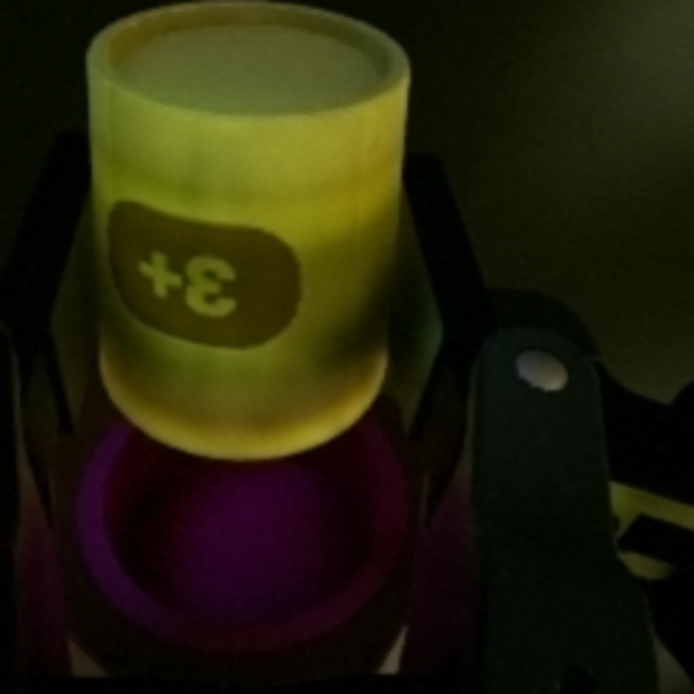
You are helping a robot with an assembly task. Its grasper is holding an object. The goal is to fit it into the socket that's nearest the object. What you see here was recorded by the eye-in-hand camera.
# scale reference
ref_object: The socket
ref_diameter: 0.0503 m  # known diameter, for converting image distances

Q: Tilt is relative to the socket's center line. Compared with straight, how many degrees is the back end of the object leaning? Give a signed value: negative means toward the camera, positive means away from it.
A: -3°

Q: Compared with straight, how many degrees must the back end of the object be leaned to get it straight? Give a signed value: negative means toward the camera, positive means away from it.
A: +3°

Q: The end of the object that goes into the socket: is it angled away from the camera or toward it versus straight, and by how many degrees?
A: Away from the camera, 3°

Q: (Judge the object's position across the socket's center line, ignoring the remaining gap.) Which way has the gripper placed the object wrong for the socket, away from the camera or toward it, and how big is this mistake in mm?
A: Away from the camera, 7.5 mm.

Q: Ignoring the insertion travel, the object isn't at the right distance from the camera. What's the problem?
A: It's too far from the camera.

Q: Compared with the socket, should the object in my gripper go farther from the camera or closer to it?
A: It should go closer to the camera.
